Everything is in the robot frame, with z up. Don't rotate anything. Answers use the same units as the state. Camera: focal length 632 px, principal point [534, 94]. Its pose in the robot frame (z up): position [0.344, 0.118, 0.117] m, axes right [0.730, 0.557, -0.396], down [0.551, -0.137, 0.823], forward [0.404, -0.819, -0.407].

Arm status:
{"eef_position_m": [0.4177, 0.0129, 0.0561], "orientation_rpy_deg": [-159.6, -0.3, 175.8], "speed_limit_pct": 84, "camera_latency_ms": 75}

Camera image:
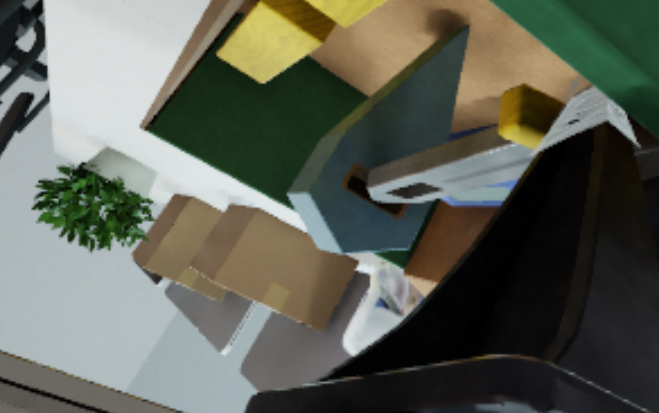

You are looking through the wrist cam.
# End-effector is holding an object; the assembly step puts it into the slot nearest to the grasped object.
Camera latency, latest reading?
75 ms
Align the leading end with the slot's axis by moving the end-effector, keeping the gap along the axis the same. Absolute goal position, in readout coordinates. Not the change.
[0.4181, 0.0129, 0.0559]
